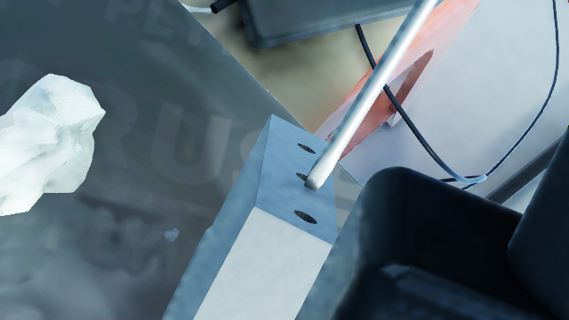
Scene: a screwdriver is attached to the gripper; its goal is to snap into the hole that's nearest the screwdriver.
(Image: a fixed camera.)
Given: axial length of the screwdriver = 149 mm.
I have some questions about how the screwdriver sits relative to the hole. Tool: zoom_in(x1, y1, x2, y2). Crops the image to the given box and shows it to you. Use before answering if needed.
zoom_in(220, 80, 390, 250)
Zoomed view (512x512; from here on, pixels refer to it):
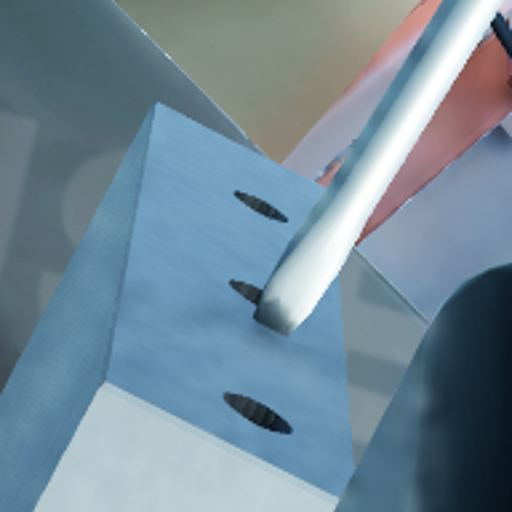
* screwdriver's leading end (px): (270, 326)
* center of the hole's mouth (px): (259, 297)
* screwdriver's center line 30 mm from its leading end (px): (452, 33)
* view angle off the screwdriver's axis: 65°
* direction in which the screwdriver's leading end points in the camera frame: [-0.47, 0.78, 0.41]
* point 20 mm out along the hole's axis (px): (368, 97)
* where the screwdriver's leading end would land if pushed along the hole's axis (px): (266, 334)
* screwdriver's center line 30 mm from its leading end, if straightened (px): (442, 12)
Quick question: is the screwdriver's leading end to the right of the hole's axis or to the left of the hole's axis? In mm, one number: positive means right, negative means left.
2.0
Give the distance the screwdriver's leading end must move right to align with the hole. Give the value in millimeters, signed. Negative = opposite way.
-2.0
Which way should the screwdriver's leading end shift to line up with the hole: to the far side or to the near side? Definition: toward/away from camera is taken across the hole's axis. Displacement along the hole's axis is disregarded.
far side
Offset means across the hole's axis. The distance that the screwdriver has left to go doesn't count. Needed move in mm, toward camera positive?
-9.3 mm
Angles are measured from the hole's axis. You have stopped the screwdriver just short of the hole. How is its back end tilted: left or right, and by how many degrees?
Right, 3°
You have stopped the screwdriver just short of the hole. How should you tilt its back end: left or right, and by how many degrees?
Left, 3°
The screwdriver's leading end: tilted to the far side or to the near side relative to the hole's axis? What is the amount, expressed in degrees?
far side, 9°
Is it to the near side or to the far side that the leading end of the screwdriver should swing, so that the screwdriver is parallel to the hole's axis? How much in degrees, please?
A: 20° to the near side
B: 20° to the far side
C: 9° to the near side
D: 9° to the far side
C
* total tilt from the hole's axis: 10°
